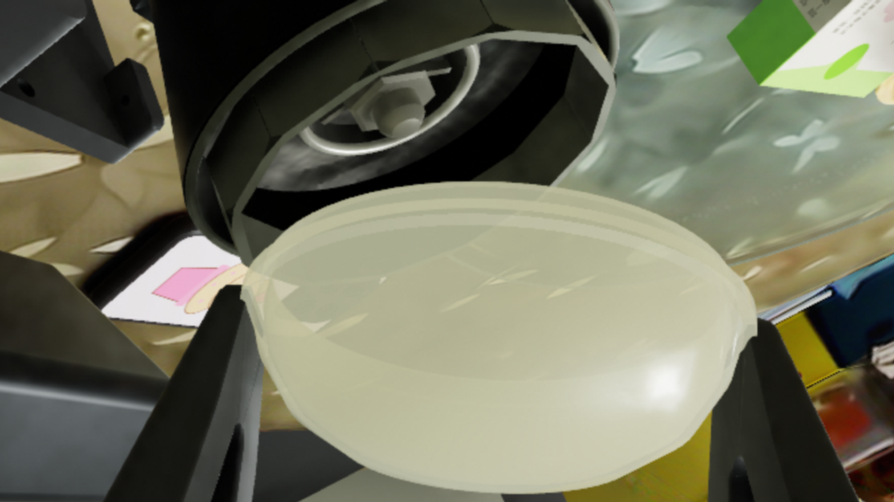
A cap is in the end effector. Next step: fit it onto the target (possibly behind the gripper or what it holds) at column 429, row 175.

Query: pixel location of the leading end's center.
(494, 302)

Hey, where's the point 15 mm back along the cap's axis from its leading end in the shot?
(488, 425)

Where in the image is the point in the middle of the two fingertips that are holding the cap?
(492, 318)

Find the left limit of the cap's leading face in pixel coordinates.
(280, 311)

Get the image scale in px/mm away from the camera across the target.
3.7

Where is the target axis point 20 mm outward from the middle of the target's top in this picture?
(497, 312)

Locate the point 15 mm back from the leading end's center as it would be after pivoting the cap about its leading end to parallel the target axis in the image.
(550, 416)

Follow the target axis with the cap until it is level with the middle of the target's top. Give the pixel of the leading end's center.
(431, 174)

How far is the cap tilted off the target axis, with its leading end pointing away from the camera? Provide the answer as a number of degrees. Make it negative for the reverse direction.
8

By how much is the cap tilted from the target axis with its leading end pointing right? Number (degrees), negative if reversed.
26
